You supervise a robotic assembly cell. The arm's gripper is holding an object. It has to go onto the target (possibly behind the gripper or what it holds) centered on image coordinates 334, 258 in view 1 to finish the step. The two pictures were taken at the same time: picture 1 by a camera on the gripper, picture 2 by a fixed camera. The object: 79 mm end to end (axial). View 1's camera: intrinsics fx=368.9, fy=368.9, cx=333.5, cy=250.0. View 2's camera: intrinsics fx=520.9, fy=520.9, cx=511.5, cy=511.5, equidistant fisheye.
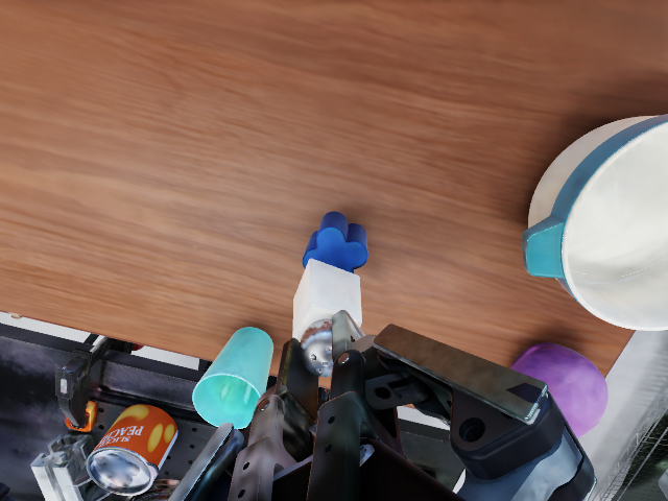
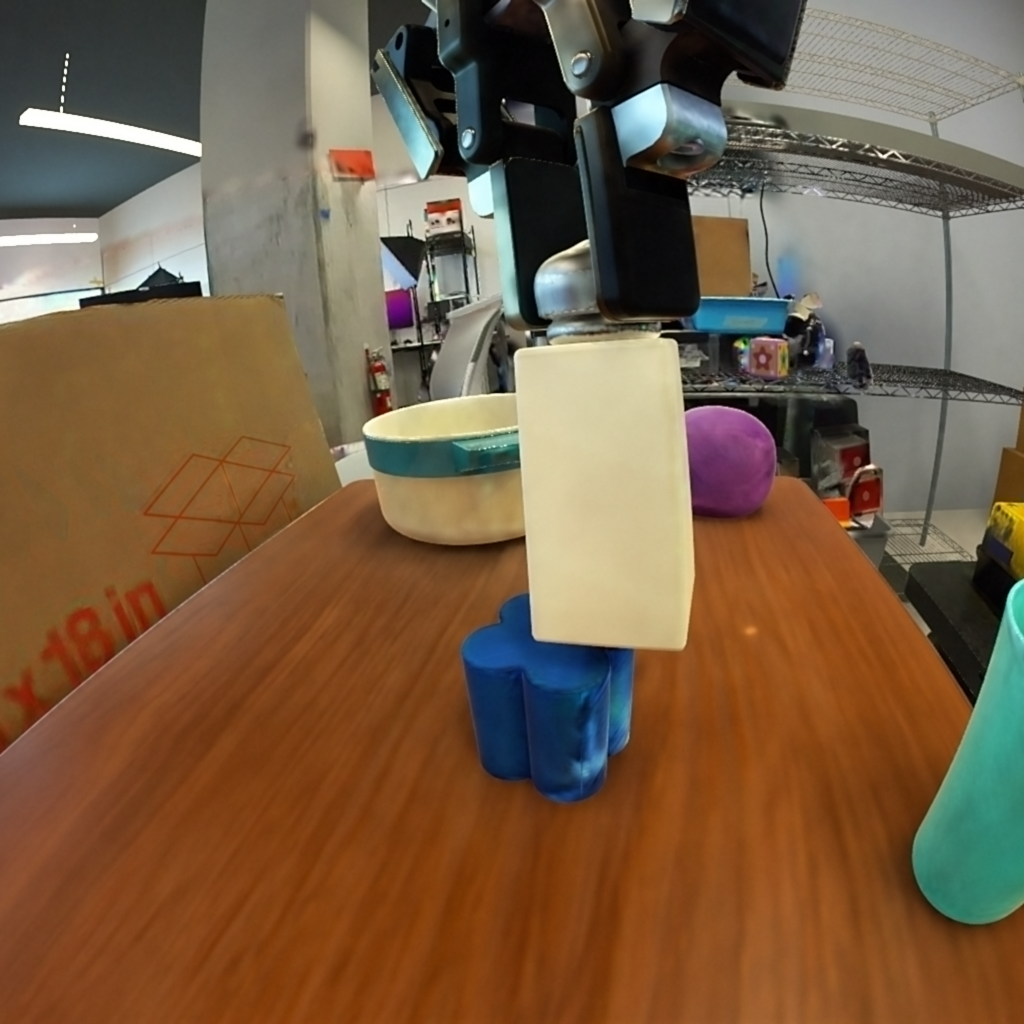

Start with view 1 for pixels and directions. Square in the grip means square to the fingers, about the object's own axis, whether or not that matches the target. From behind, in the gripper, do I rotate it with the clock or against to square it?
with
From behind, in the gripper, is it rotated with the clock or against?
against
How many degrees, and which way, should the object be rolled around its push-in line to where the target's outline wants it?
10.6° clockwise.
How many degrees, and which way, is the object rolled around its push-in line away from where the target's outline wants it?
10.6° counterclockwise.
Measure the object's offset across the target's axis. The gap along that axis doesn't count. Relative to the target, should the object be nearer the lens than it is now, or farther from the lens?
Nearer
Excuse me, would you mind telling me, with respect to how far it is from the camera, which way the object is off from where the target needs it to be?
Too far from the camera
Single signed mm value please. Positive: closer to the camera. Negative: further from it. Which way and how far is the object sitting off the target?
-17
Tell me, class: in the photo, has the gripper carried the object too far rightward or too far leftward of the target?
It has carried it too far leftward.
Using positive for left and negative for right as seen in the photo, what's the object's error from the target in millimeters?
+3 mm
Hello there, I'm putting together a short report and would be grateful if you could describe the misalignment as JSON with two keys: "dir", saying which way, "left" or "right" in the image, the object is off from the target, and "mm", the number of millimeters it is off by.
{"dir": "left", "mm": 3}
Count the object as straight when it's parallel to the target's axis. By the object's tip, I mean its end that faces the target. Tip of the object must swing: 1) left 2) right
2
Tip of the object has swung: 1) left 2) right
1
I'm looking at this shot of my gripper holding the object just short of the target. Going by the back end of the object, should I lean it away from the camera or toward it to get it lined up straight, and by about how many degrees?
Away from the camera, 2.1°
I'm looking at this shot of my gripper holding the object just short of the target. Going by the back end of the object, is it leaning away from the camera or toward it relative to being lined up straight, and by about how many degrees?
Toward the camera, 2.1°
